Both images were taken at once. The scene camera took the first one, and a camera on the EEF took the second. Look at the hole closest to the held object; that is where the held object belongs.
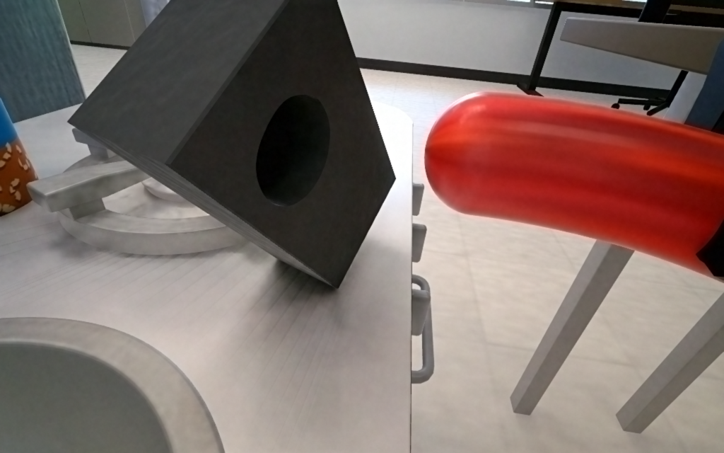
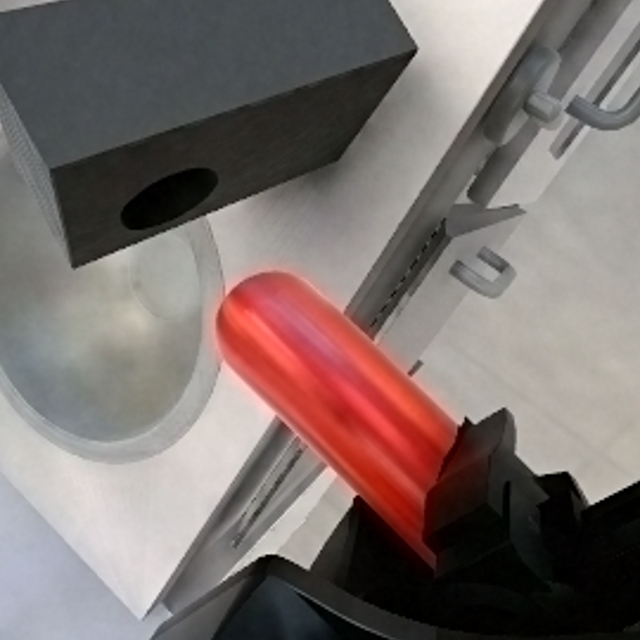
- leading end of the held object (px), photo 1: [428, 135]
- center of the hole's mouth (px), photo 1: [297, 152]
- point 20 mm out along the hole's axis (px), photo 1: [367, 175]
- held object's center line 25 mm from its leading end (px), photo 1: [542, 173]
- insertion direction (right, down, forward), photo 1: [-0.85, -0.34, 0.40]
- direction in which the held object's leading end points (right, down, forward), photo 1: [-0.92, -0.36, 0.14]
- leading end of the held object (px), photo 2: [232, 289]
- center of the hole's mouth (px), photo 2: [170, 200]
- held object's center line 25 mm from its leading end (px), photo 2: [313, 368]
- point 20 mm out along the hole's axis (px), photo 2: [209, 269]
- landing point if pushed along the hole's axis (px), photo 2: [168, 177]
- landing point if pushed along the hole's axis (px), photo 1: [320, 108]
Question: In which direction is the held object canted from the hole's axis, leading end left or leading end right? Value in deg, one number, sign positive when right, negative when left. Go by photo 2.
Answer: -15
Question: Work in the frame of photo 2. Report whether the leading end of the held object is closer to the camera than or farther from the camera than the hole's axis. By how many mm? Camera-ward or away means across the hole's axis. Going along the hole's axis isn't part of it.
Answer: 12.7 mm closer
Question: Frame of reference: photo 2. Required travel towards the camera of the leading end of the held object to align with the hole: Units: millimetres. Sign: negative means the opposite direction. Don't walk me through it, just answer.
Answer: -12.7
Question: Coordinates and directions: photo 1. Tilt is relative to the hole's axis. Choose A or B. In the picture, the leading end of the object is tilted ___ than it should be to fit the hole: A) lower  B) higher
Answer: B
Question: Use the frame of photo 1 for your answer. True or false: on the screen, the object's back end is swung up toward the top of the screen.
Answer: False
